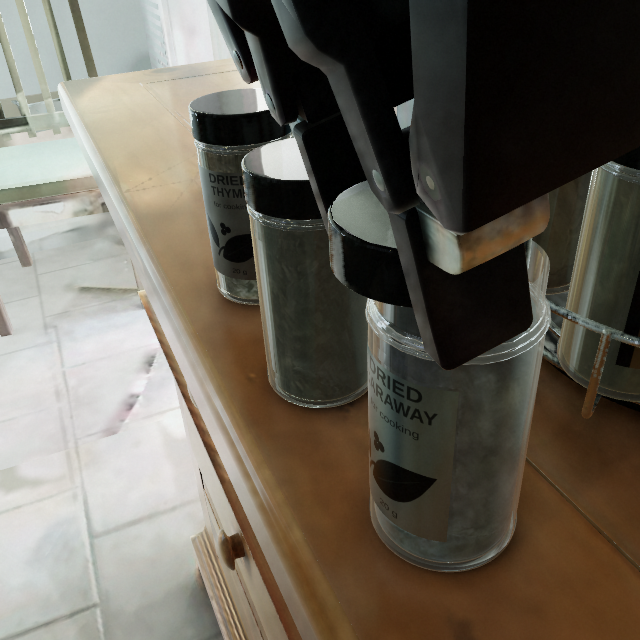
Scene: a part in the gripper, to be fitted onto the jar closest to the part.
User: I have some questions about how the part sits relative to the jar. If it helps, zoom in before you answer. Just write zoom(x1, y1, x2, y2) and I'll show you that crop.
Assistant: zoom(210, 110, 590, 490)
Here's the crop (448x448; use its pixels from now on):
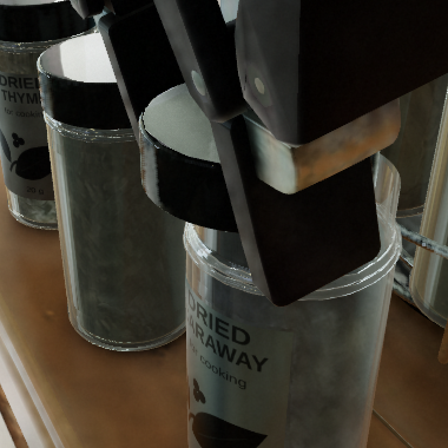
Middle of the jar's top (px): (294, 173)
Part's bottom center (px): (256, 174)
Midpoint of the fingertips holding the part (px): (252, 213)
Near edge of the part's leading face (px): (250, 235)
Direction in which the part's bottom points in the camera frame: [0.06, 0.84, 0.54]
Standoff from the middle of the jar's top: 2 mm
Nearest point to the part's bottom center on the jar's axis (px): (294, 165)
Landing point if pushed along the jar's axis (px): (255, 182)

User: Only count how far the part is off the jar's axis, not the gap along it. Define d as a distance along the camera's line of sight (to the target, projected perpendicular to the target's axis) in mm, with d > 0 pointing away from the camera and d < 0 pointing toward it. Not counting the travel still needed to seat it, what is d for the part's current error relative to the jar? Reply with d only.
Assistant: -4

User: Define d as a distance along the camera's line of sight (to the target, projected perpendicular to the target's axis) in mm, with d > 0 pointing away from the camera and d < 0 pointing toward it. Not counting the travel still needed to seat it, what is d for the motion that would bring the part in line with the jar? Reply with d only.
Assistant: 4
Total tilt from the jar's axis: 0°
